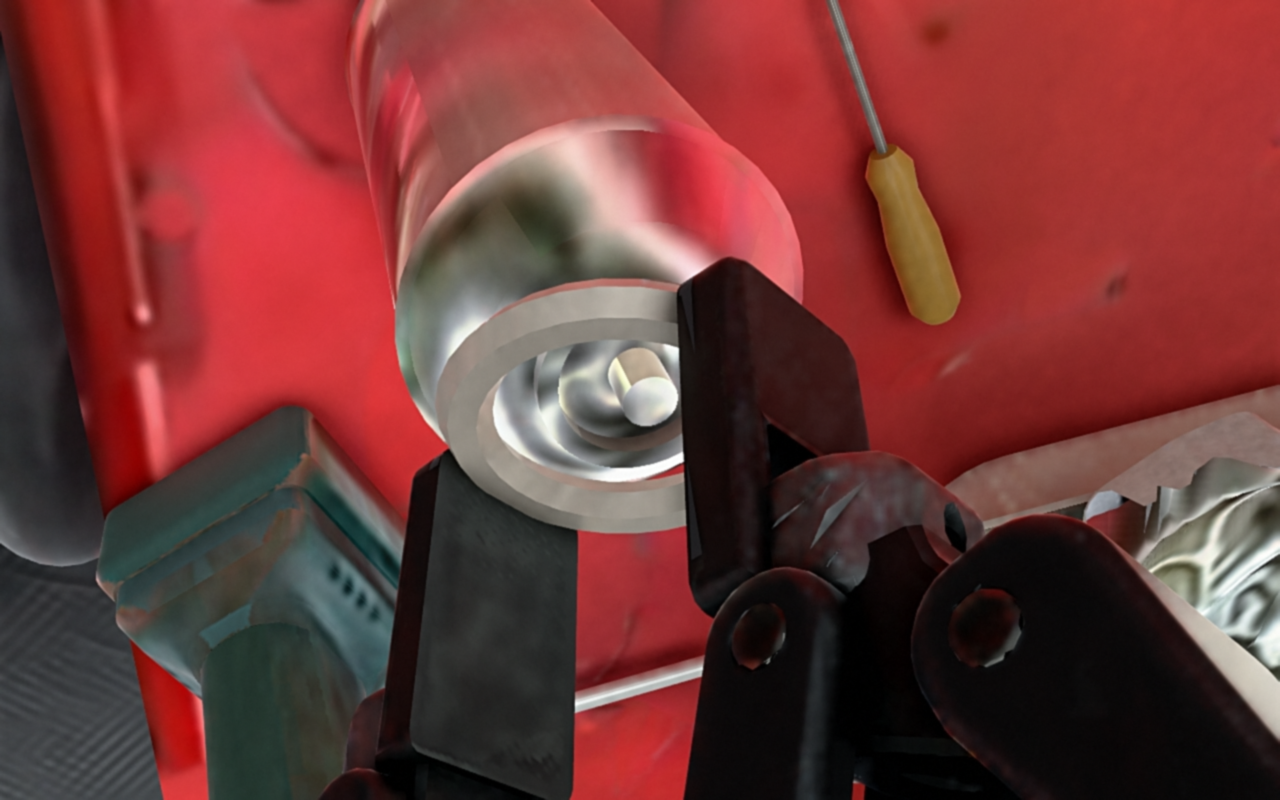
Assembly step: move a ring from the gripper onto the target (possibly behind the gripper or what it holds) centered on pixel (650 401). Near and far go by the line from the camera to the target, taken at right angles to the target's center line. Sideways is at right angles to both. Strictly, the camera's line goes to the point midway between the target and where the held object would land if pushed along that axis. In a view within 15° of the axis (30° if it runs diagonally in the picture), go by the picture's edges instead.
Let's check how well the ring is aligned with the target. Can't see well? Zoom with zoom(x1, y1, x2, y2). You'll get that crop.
zoom(410, 20, 980, 590)
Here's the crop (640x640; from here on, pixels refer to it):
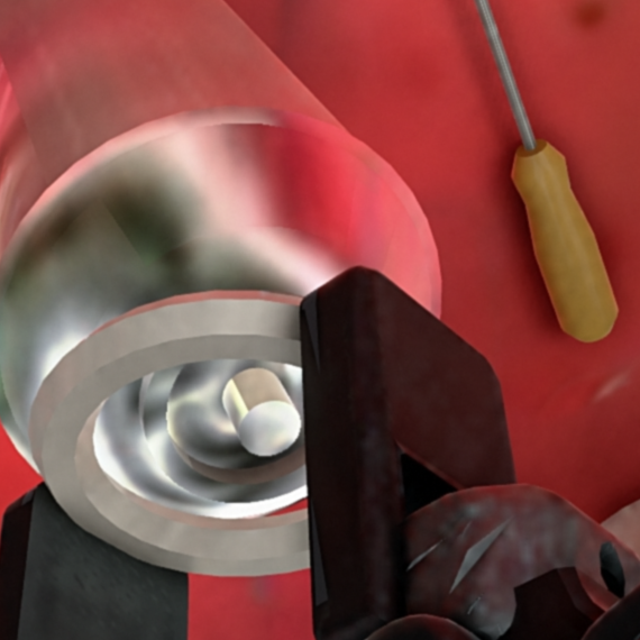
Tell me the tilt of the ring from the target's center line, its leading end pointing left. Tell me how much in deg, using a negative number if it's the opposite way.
-20.2
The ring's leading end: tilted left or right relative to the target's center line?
right
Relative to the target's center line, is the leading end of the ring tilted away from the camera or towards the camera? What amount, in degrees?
11.8 degrees towards
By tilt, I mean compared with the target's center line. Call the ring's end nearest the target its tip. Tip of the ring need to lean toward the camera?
No
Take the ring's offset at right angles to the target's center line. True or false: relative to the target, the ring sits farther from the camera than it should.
False
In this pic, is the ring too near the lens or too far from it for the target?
Too near
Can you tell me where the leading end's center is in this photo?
(236,425)
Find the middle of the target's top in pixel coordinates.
(270,428)
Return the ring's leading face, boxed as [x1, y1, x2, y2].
[38, 283, 433, 539]
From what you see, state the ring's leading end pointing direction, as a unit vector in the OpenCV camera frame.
[0.00, -0.76, 0.64]
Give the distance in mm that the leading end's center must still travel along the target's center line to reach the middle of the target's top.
24.8 mm
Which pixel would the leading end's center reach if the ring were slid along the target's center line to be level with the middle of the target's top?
(184,317)
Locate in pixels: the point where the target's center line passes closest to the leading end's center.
(330,544)
